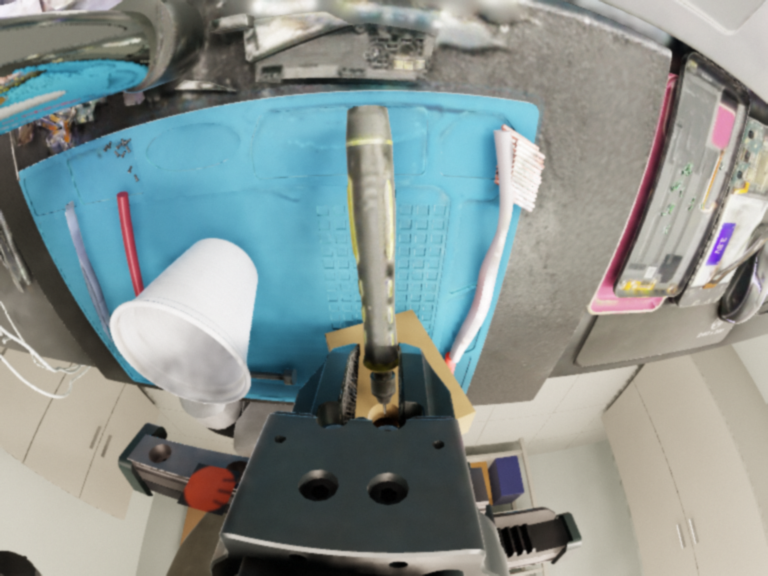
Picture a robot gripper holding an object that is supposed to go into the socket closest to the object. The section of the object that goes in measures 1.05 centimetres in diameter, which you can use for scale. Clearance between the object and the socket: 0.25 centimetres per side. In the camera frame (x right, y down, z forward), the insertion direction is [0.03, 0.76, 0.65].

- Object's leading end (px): (385, 413)
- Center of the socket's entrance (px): (384, 417)
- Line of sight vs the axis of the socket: 27°
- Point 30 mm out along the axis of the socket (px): (383, 381)
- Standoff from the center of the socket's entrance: 3.6 mm
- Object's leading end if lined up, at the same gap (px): (384, 413)
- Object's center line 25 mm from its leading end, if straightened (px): (383, 383)
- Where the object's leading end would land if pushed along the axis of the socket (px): (385, 417)
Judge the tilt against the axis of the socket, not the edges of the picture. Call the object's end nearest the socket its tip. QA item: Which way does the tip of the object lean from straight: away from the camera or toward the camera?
The tip leans 22° toward the camera.
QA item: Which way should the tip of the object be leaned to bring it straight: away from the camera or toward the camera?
The tip should be leaned 22° away from the camera.
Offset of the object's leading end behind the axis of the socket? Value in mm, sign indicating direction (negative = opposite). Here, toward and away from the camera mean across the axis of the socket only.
-0.2
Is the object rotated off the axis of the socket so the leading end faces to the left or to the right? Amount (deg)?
1° right
